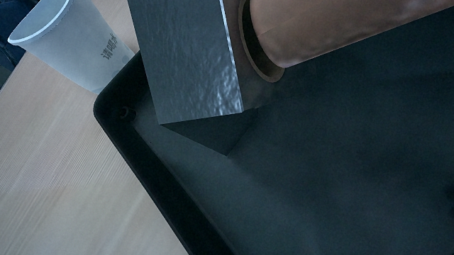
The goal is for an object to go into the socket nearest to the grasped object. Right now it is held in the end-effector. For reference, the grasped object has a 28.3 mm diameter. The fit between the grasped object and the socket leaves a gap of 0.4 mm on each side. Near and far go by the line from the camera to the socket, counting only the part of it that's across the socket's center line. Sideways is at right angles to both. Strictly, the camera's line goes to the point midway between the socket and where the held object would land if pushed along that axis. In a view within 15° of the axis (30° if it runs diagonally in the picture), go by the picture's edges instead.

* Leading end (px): x=272, y=29
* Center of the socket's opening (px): x=266, y=37
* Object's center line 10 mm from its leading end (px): x=299, y=14
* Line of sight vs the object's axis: 68 deg
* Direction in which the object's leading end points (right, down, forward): [-0.73, 0.15, 0.66]
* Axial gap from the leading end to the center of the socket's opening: 4 mm
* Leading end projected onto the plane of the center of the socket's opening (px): x=263, y=33
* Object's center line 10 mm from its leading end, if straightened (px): x=300, y=17
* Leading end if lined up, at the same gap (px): x=274, y=34
